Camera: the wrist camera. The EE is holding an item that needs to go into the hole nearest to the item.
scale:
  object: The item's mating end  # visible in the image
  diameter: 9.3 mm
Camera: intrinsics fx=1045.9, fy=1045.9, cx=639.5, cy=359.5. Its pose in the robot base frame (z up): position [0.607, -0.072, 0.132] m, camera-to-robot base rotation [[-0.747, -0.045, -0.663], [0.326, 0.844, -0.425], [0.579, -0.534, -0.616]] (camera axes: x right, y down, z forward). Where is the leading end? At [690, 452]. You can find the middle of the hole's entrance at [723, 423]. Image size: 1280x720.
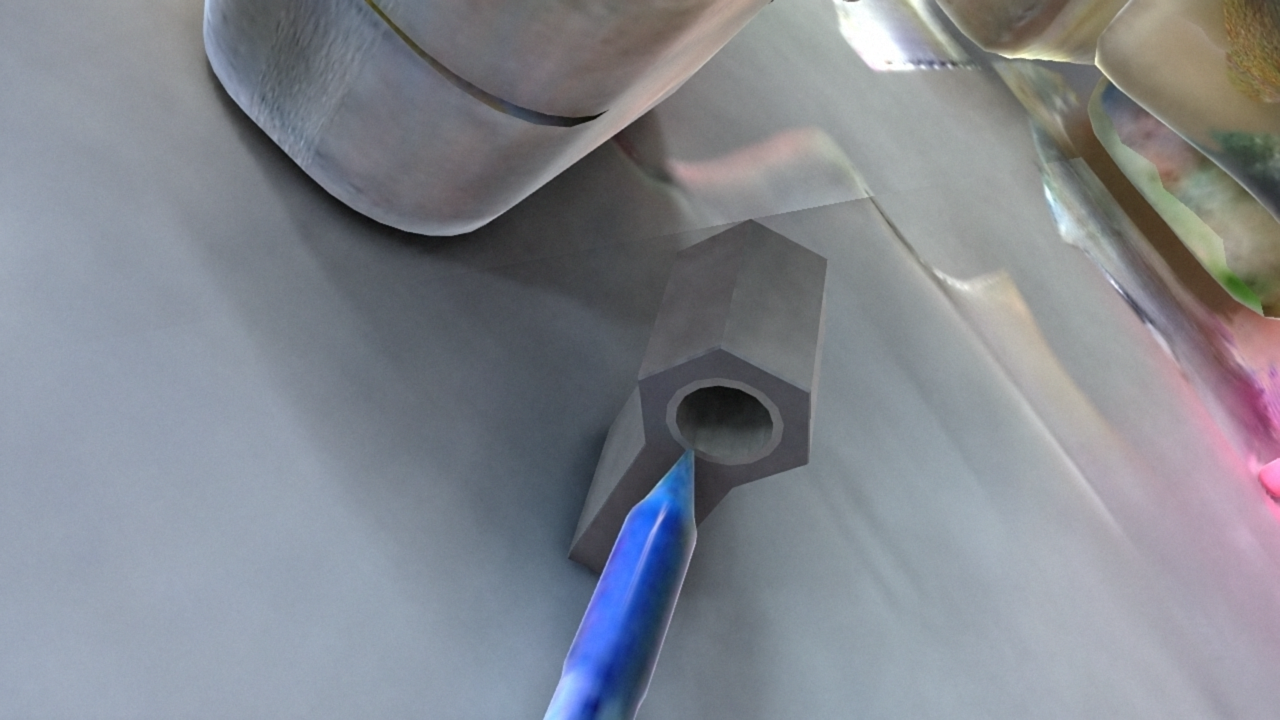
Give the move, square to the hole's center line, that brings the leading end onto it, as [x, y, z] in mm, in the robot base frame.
[-0.2, 0.2, 7.1]
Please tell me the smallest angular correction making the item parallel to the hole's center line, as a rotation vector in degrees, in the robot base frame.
[-5, 4, 8]
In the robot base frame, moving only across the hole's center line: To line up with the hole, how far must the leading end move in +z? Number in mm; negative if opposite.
7.1
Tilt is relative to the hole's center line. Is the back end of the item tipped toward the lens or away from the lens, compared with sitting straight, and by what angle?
Toward the lens, 10°
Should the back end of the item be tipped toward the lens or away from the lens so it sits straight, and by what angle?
Away from the lens, 10°
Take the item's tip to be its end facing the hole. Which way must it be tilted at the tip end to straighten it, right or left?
left
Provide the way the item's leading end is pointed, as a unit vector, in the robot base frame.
[-0.72, -0.69, -0.12]
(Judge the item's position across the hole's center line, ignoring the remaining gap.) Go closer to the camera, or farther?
Closer.
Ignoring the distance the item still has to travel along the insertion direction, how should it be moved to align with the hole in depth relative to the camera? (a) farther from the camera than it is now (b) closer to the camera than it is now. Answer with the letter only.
b
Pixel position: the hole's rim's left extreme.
[675, 411]
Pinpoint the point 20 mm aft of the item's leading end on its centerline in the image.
[658, 540]
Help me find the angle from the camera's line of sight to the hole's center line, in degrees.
44
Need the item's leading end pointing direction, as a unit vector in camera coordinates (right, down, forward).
[0.24, -0.48, 0.84]
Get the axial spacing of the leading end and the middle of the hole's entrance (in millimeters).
1.2
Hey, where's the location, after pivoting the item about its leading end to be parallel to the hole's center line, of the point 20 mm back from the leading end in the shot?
[664, 561]
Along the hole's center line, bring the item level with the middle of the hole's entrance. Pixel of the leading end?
[691, 446]
